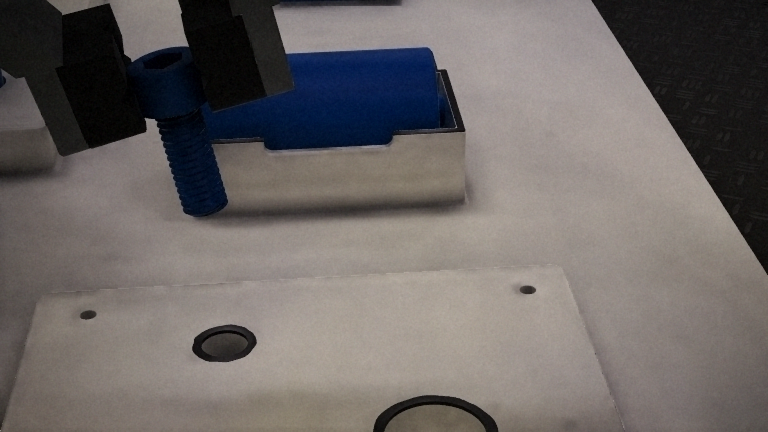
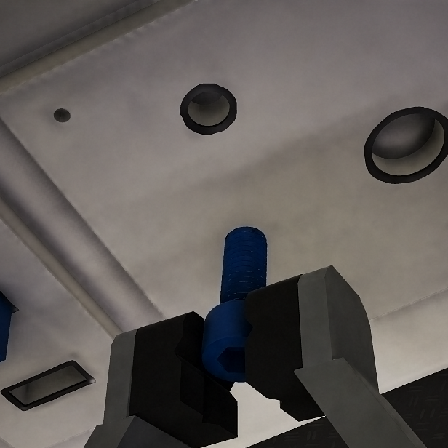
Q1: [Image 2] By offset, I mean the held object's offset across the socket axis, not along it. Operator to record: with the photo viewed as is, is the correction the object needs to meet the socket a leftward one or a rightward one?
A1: Leftward
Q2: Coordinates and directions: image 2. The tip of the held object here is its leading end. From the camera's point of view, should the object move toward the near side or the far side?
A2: Toward the near side.
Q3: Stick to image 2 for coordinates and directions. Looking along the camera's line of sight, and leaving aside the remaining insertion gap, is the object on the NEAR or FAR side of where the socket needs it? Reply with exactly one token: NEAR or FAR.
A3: FAR
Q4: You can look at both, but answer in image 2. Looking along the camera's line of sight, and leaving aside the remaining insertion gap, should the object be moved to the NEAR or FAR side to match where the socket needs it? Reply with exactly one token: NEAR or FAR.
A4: NEAR
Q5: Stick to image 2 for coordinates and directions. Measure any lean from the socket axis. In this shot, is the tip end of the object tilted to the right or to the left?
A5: It's tilted to the right.
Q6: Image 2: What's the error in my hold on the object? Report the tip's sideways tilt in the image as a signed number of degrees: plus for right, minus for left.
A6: 10°
